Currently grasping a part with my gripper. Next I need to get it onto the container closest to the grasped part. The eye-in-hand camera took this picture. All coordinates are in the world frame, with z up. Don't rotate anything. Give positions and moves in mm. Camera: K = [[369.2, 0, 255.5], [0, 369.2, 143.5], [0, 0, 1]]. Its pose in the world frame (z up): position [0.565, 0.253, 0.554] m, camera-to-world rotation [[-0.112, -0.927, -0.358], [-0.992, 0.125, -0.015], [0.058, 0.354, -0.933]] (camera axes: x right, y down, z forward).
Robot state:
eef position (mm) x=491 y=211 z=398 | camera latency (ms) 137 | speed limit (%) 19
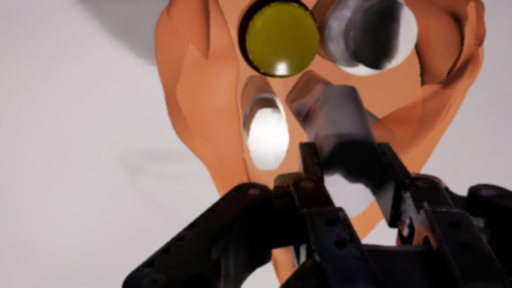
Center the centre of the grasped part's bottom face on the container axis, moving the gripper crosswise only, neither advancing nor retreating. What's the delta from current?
x=-16 y=34 z=0

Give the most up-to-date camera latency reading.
137 ms
